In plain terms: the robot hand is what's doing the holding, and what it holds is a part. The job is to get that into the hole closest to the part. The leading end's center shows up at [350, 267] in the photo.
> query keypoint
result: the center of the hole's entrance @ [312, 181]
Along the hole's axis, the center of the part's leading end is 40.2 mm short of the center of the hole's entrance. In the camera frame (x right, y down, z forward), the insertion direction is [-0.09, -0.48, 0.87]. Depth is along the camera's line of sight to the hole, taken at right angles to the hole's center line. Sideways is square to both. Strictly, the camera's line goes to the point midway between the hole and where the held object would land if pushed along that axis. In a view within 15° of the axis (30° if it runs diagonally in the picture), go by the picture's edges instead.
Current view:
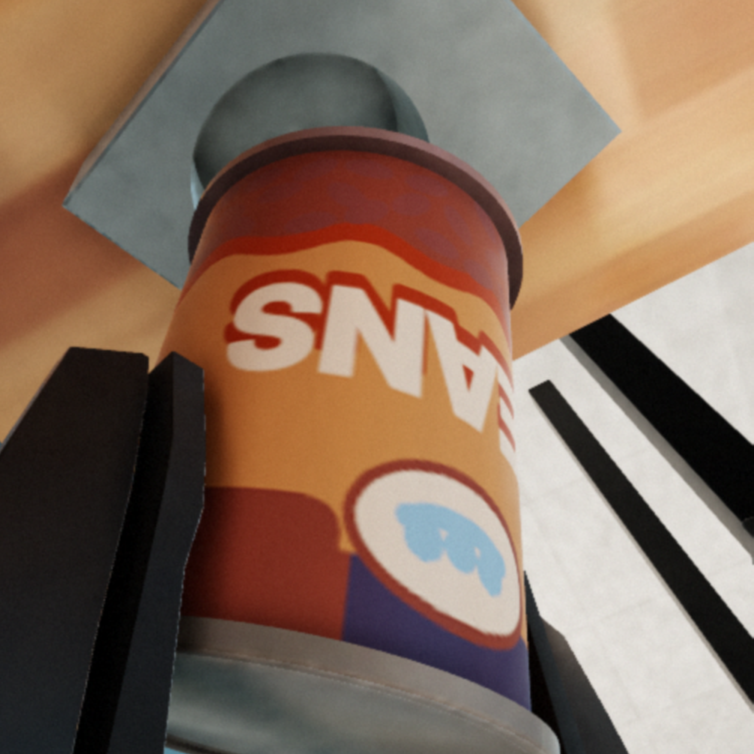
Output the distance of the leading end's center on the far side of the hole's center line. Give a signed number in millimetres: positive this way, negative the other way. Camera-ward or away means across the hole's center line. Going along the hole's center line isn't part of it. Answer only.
-0.5

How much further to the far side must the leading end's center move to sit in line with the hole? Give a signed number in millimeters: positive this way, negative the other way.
0.5

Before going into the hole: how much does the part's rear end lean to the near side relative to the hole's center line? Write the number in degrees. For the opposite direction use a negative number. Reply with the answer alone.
-13

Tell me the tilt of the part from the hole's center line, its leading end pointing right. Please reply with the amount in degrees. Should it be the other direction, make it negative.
22

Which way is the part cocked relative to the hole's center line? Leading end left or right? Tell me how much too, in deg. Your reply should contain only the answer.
22 deg right
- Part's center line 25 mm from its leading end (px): [327, 418]
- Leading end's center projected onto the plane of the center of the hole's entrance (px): [310, 179]
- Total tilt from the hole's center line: 26 deg
